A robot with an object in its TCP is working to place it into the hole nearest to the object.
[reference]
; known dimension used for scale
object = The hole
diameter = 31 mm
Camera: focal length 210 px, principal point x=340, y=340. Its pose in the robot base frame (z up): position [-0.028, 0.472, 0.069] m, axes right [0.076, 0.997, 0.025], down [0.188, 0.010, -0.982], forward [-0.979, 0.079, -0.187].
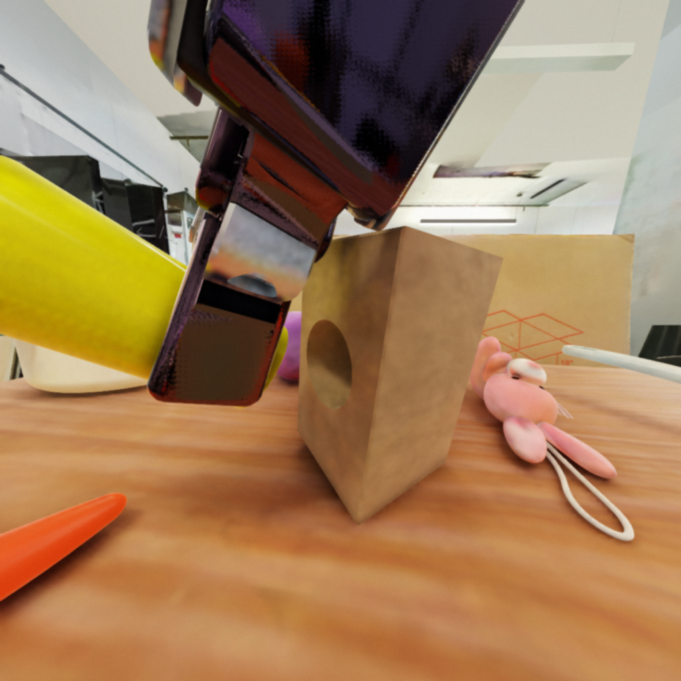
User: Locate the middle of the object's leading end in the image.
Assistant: x=261, y=364
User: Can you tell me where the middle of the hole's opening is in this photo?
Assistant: x=325, y=363
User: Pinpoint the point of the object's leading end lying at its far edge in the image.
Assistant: x=246, y=363
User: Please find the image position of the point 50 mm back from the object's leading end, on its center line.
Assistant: x=41, y=260
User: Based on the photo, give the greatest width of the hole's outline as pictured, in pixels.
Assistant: 90 px
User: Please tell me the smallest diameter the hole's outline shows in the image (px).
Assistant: 44 px
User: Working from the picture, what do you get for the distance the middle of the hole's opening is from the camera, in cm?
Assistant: 7.4 cm
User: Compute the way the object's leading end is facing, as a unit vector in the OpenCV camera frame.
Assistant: [0.68, 0.48, 0.56]
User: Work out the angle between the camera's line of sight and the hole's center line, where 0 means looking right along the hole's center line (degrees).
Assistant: 61°
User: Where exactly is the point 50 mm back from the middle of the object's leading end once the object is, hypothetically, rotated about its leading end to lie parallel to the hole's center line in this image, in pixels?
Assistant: x=5, y=400
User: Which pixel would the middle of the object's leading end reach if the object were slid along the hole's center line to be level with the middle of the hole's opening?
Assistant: x=313, y=356
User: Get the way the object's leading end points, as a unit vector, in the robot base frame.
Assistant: [-0.40, 0.72, -0.56]
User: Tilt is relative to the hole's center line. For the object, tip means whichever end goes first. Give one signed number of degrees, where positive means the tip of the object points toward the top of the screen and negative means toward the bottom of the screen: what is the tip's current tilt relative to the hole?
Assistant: -32
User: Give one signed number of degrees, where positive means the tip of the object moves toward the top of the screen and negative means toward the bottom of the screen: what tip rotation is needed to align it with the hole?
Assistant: 32
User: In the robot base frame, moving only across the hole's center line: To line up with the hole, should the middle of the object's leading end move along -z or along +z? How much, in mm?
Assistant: -z, 0.3 mm
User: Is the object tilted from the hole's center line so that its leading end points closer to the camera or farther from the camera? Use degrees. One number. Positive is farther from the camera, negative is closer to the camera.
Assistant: 12
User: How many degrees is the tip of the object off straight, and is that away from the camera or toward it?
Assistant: 12°, away from the camera
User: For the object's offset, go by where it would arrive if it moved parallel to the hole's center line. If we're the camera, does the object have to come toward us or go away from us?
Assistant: toward us
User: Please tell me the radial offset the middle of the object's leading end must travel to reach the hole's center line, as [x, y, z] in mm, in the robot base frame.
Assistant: [8.0, 4.5, -0.3]
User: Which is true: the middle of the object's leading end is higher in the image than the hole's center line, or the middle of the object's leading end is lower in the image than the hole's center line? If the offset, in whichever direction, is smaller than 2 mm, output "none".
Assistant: Higher
